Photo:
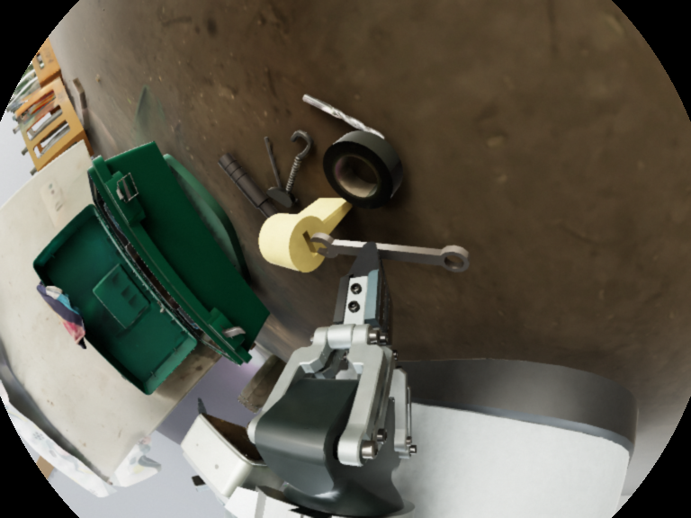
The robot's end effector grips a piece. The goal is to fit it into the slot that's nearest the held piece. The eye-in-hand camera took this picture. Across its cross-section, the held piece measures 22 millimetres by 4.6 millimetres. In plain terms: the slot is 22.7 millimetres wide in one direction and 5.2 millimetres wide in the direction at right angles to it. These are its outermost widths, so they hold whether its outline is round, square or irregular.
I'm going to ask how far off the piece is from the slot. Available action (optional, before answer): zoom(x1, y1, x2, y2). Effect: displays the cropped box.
zoom(240, 180, 400, 340)
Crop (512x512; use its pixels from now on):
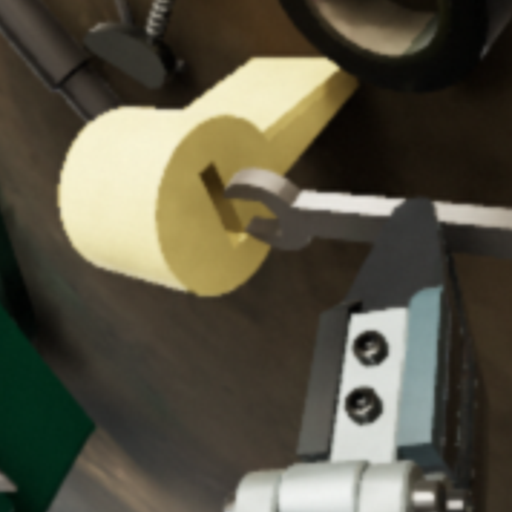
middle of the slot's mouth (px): (223, 205)
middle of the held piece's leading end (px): (238, 207)
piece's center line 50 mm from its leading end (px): (431, 226)
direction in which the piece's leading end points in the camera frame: [-0.82, -0.11, 0.56]
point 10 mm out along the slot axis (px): (254, 211)
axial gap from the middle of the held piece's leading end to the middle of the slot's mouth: 6.6 mm
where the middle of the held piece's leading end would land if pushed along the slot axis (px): (217, 203)
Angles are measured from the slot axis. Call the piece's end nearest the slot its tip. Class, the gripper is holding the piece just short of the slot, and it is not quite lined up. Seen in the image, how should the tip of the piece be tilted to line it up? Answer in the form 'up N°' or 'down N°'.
up 3°
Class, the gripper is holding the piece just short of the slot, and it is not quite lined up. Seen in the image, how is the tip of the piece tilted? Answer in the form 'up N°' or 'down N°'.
down 3°
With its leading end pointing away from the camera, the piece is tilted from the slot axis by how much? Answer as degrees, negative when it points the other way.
-1
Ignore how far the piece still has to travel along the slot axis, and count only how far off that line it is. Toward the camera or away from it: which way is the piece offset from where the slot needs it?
Toward
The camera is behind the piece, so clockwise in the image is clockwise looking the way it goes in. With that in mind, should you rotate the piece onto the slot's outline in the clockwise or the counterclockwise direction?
Rotate it in the clockwise direction.
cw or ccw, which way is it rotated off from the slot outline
ccw
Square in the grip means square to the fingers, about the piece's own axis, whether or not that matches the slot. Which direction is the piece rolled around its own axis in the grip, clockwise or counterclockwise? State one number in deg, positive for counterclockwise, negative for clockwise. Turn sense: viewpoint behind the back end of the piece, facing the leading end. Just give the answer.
0
